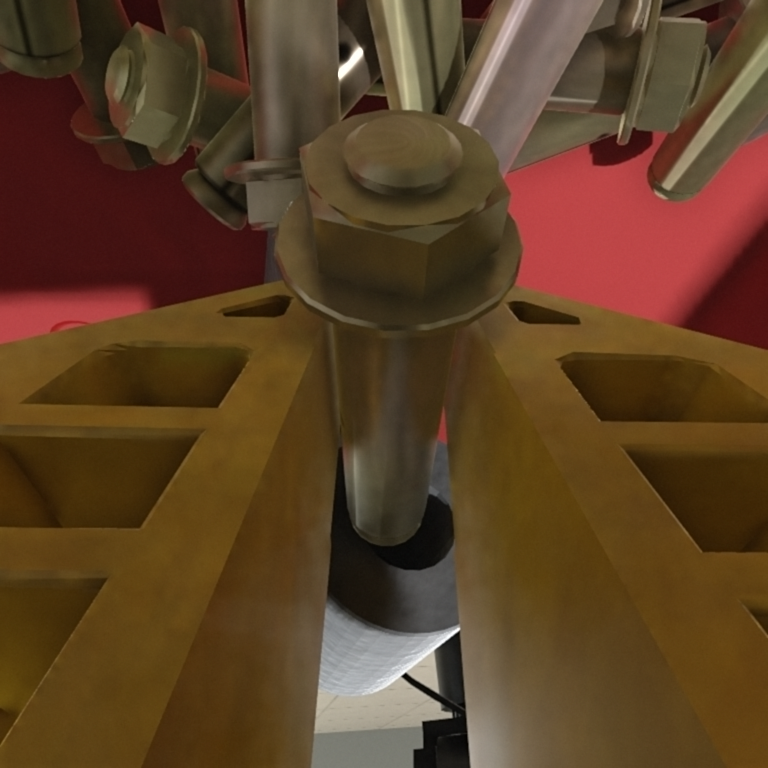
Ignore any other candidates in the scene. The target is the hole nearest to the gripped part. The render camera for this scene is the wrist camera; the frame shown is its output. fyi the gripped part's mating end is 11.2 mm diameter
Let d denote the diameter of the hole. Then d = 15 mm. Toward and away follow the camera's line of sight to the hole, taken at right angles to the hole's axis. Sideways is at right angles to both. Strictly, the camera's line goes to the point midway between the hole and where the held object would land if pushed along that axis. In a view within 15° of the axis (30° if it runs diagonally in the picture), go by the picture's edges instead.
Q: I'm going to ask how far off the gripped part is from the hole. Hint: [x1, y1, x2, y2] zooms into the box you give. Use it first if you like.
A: [210, 330, 510, 630]
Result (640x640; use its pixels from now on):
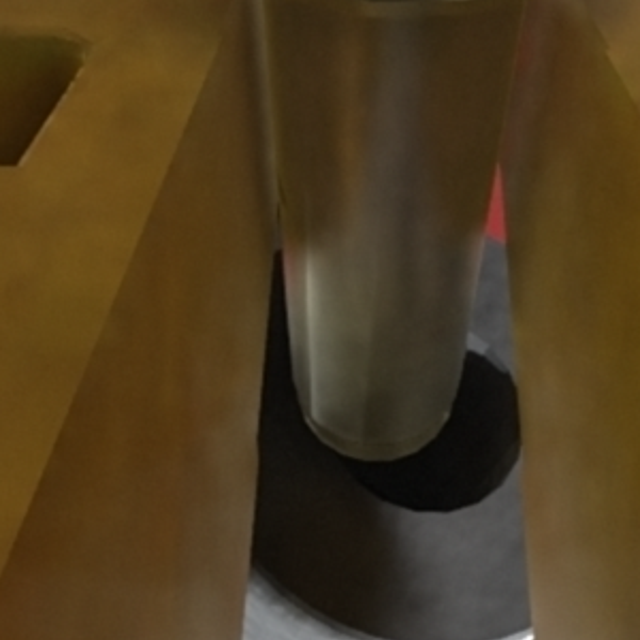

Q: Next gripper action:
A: Tilt the gripped part's tail end 9.9° right and 5.7° farther from the camera, pivoting on its leading end. Shift the gripped part 4 mm right and 2 mm farther from the camera. Then push it straight in.

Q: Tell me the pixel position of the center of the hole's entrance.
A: (424, 409)

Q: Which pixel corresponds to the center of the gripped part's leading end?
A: (375, 388)

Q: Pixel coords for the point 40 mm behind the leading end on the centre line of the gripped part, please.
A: (392, 15)

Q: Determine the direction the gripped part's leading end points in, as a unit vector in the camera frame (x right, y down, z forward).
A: [-0.02, 0.58, 0.81]

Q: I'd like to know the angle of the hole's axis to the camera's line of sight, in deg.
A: 27.0°

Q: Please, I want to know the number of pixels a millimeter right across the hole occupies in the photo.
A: 14.0

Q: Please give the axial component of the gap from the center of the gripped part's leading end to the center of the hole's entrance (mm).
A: 3 mm

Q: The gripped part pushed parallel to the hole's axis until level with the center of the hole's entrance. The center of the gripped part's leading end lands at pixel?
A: (365, 407)
